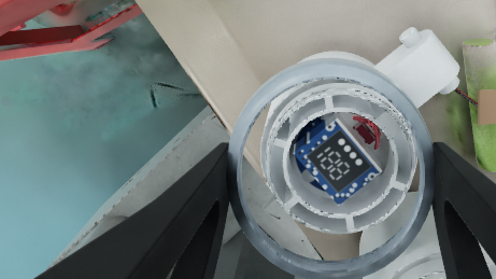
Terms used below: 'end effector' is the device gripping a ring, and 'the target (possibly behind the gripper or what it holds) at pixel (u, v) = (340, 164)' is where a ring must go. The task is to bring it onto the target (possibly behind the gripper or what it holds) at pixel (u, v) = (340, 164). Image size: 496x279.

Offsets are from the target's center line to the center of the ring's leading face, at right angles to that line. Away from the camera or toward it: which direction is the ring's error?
Toward the camera.
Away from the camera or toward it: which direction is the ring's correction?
Away from the camera.
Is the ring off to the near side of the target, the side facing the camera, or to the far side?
near
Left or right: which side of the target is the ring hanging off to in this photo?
left
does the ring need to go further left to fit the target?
no
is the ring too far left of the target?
yes
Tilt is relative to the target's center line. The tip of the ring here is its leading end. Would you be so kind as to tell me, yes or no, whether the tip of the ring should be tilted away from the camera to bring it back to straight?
No
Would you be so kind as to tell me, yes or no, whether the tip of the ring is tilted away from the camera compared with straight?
Yes
